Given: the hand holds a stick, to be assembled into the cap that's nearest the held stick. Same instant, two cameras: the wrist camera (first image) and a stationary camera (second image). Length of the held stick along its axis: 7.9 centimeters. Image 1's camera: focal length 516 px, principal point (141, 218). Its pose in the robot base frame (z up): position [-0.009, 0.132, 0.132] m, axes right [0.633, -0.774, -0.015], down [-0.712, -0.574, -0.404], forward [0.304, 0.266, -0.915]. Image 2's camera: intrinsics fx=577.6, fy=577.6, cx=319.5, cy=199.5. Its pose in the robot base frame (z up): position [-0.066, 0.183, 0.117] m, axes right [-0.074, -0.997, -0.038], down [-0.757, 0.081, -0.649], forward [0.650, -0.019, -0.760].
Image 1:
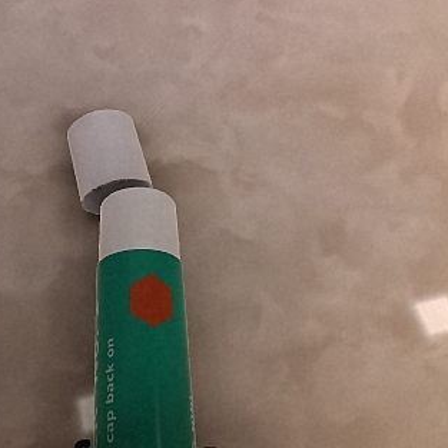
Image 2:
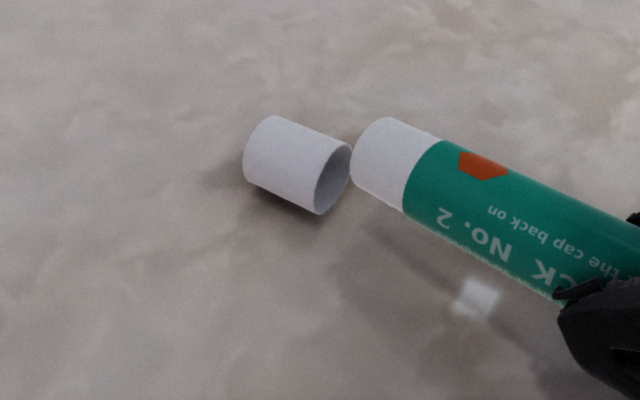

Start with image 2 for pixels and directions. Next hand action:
Swing the stick's tail end 5° toward the top of the picture and 14° further from the camera, pivoting on its leading end. Move the stick 10.0 mm toward the bottom of the picture and 6.7 mm further from the camera. Then push it straight in.
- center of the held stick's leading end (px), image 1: (138, 207)
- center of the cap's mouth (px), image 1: (117, 197)
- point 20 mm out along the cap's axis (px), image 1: (135, 267)
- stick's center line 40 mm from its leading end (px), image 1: (142, 379)
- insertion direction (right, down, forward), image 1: [-0.24, -0.89, 0.39]
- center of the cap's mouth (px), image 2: (333, 179)
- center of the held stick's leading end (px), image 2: (374, 152)
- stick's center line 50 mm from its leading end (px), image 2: (578, 257)
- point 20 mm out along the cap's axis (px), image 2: (404, 211)
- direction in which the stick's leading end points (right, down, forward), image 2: [-0.70, -0.43, 0.57]
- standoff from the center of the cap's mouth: 9.6 mm
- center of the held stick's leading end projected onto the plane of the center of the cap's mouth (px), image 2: (339, 137)
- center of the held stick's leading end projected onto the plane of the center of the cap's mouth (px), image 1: (128, 173)
